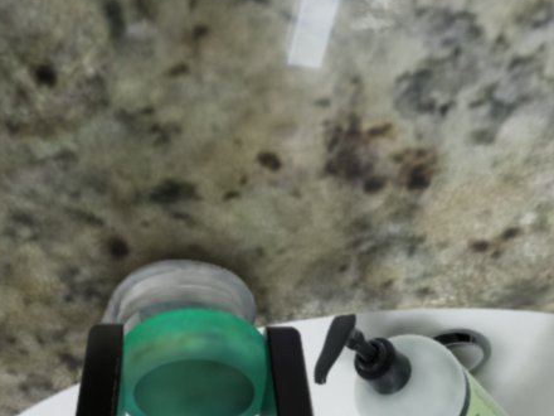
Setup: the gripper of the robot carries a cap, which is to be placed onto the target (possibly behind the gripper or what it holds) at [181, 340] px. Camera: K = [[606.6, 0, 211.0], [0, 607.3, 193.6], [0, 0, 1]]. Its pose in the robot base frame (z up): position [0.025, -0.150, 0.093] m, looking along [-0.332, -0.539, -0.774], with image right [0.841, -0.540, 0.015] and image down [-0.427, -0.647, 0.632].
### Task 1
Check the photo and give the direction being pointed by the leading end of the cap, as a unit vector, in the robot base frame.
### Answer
[-0.01, 0.01, -1.00]
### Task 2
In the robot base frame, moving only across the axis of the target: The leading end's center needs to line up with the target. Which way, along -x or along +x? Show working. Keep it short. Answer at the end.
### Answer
Move right ≈ -2.7 mm, along [0.82, -0.57, 0.00]
Move to the far side ≈ -1.8 mm, along [-0.57, -0.82, 0.00]
x: -2.7 × 0.82 + -1.8 × -0.57 = -1.2 mm
Answer: -x
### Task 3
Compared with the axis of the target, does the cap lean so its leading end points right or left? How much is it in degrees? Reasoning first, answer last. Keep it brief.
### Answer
Leading end at [194, 356]
10 mm back along its center line: [194, 399]
If it were straight, that would be at [193, 399]
The difference has a component of 0.6 px right
At about 5.19 px/mm, that's 0.6 / 5.19 = 0.1 mm
Its back end leans asin(0.1 / 10) = 1° that way, so its leading end points left
Answer: Left, 1°
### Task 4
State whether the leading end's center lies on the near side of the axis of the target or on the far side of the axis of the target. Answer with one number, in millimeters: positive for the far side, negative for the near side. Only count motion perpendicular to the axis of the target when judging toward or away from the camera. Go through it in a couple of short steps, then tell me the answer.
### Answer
Leading end at [194, 356], target at [181, 340]
Gap along the axis ≈ 2.6 mm
Pushed straight on, it lands at [194, 345]
Its miss has a component of 5.4 px to the far side
Scale that way ≈ 2.98 px/mm
Offset = 5.4 / 2.98 = 1.8 mm
Answer: 1.8
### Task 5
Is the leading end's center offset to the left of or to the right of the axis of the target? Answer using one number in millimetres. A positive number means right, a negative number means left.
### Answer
2.7
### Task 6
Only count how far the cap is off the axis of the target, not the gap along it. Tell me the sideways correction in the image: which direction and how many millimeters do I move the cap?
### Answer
Left, 2.7 mm
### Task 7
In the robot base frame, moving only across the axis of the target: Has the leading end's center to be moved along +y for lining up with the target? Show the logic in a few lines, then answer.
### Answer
Move right ≈ -2.7 mm, along [0.82, -0.57, 0.00]
Move to the far side ≈ -1.8 mm, along [-0.57, -0.82, 0.00]
y: -2.7 × -0.57 + -1.8 × -0.82 = 3.0 mm
Answer: Yes
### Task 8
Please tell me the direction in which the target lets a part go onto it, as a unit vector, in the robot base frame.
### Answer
[0.00, 0.00, -1.00]
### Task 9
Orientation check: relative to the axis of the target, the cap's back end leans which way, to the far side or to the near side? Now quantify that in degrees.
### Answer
0°
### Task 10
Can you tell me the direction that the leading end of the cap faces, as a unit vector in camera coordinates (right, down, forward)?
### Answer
[-0.03, -0.64, 0.77]
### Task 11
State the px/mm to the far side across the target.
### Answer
3.0
